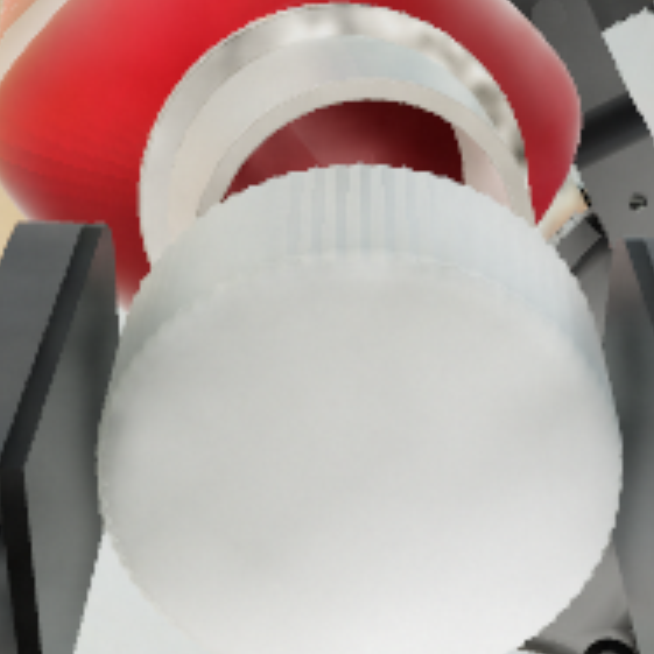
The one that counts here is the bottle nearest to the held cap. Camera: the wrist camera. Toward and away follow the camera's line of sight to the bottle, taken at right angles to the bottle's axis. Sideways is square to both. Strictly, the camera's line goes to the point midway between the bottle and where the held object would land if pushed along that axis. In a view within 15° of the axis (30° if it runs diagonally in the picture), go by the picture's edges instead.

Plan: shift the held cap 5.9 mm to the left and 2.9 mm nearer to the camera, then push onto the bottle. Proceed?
Not yet. That move goes the wrong way. Tilt the held cap's back end 13° to the right and 2° nearer to the camera, pivoting on its leading end. Move the held cap 5.9 mm to the right and 2.9 mm nearer to the camera. Then slide it straight on.
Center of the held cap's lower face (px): [361, 386]
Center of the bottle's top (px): [367, 252]
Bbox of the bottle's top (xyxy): [192, 80, 535, 412]
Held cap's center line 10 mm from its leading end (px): [361, 450]
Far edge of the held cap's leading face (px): [458, 562]
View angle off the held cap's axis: 30°
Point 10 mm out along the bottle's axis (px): [387, 287]
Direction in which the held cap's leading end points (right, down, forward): [-0.04, -0.51, 0.86]
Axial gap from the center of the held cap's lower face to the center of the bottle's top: 19.5 mm
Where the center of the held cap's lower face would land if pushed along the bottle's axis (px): [324, 307]
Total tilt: 13°
